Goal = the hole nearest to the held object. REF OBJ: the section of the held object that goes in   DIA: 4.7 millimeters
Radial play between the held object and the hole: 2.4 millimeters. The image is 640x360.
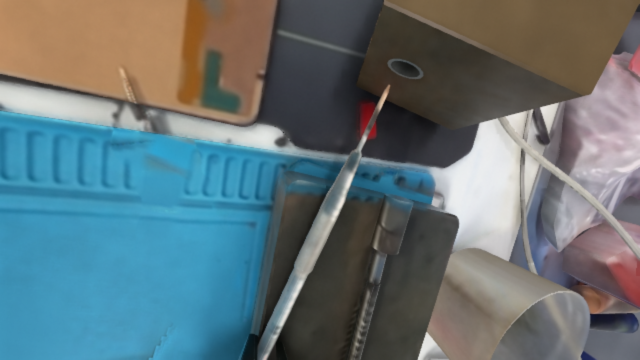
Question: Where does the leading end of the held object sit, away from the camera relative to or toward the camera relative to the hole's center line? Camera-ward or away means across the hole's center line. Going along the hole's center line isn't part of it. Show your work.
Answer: Leading end at (389, 84), hole at (405, 69)
Gap along the axis ≈ 4.8 mm
Pushed straight in, it lands at (395, 71)
Its miss has a component of 5.1 px away from the camera
Scale that way ≈ 1.31 px/mm
Offset = 5.1 / 1.31 = 3.9 mm
=> away
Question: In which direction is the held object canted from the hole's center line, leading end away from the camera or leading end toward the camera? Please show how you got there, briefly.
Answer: If it were straight, the held object would be seen about 71° from end-on
It's seen about 75° from end-on
Its rear end leans 75 - 71 = 4° away from the camera, so its leading end points toward the camera
=> toward
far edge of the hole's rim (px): (402, 74)
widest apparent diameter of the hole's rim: 30 px
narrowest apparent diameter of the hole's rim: 13 px
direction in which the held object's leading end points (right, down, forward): [0.41, -0.90, -0.15]
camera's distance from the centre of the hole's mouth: 9.4 cm
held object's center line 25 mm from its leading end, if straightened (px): (357, 154)
